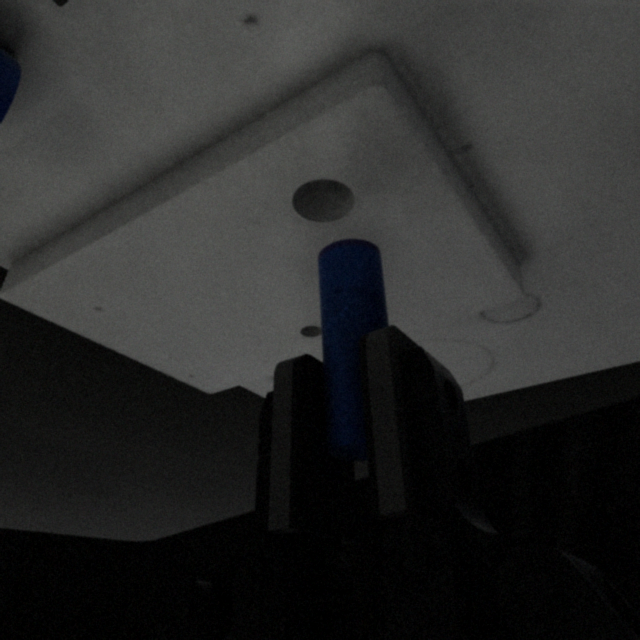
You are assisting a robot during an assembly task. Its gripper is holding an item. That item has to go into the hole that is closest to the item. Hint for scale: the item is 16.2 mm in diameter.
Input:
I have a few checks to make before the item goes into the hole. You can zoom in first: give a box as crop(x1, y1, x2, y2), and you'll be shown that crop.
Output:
crop(150, 110, 500, 460)
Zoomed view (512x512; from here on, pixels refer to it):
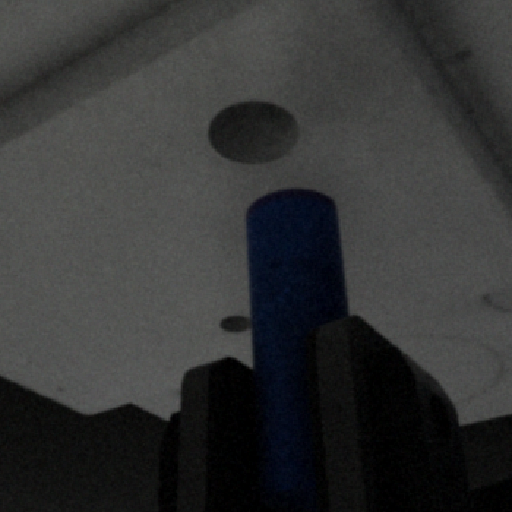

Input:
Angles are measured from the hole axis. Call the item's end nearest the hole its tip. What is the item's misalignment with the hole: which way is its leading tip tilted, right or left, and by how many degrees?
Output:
Left, 2 degrees

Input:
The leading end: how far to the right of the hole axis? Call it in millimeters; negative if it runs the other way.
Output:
6

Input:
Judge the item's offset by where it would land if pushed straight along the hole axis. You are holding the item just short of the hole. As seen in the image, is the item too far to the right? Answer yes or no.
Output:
Yes

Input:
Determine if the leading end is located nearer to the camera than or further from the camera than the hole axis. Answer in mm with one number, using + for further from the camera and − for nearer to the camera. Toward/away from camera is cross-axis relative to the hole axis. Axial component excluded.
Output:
0

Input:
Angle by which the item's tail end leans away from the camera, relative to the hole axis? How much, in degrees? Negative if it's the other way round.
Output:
1

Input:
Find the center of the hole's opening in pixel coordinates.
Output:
[254, 134]

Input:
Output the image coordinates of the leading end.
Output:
[291, 212]

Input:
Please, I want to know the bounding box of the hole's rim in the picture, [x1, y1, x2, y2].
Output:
[209, 102, 299, 164]

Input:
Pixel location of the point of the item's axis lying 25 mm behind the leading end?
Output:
[301, 338]

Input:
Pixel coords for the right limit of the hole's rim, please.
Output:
[300, 133]

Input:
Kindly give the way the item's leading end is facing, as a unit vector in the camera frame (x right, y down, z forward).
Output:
[-0.04, -0.87, 0.49]

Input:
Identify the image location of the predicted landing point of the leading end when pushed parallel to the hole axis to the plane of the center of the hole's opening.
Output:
[288, 132]
